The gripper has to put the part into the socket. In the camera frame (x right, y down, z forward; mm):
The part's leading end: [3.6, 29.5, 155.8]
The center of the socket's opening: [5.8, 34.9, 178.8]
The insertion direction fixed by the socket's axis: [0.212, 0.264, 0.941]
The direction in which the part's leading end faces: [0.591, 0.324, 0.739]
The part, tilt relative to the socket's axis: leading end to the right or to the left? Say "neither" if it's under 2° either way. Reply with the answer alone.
right

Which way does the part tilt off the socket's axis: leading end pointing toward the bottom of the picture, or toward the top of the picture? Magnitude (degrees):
6° down

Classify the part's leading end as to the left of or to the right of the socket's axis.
right

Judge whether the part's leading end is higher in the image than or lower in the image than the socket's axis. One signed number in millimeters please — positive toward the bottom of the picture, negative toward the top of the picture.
1.0
